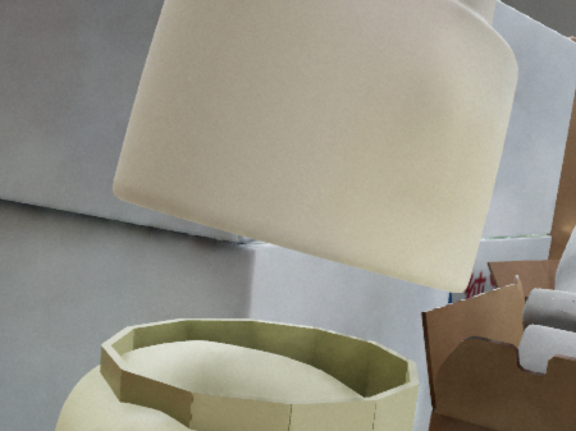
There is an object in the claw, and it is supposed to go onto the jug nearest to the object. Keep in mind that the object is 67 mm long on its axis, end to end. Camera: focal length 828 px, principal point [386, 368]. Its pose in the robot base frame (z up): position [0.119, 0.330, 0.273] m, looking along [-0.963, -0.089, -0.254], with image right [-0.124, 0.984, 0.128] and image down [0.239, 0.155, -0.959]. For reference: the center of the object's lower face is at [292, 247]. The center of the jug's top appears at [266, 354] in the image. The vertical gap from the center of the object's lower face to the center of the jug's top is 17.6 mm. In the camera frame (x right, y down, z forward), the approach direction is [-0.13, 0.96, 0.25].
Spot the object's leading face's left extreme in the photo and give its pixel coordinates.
[113, 197]
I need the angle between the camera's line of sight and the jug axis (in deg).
75
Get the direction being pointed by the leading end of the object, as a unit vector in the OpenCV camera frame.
[-0.27, 0.96, 0.12]
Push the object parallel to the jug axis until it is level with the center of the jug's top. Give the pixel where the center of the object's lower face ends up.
[282, 352]
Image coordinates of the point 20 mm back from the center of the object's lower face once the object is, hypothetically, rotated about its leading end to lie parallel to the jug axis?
[305, 120]
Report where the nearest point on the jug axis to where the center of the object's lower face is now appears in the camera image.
[276, 247]
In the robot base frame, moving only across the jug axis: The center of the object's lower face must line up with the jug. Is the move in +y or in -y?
-y
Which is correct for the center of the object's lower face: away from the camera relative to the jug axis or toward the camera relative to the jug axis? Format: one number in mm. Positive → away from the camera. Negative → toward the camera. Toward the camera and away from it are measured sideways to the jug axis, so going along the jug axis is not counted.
2.2
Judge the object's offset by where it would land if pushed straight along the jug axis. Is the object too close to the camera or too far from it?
Too far
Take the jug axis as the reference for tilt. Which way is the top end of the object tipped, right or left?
It's tipped right.
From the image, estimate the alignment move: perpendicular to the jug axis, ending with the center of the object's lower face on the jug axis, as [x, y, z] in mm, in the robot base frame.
[2.7, -1.9, 0.0]
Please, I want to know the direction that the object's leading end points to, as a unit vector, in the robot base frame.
[0.15, -0.13, -0.98]
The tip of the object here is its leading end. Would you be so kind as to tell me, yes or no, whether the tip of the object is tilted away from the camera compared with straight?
No
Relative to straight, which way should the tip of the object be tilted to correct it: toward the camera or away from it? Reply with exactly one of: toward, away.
away
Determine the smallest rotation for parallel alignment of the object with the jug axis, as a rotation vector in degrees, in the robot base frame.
[7, 8, 0]
